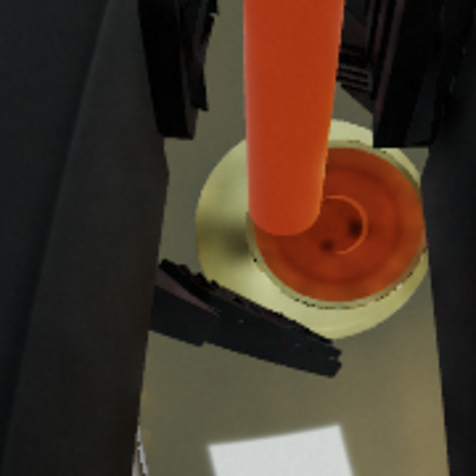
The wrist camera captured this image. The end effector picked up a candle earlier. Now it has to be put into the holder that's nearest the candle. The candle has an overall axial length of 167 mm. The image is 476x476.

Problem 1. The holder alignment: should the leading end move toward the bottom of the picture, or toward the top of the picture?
Down
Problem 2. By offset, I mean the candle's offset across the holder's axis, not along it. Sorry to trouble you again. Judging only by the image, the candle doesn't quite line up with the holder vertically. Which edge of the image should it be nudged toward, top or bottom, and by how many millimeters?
Bottom, 2.5 mm
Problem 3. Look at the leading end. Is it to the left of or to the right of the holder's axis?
Left
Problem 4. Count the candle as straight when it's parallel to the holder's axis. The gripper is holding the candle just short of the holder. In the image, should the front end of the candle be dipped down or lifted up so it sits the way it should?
up
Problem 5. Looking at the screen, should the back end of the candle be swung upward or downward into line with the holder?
downward
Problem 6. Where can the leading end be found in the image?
(284, 208)
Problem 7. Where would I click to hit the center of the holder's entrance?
(339, 224)
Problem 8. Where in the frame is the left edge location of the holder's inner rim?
(257, 223)
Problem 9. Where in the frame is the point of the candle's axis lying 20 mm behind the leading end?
(286, 148)
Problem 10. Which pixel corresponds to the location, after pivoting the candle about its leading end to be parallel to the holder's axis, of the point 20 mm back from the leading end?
(287, 202)
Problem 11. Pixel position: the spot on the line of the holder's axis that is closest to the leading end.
(351, 221)
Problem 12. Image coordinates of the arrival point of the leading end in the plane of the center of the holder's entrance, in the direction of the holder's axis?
(281, 212)
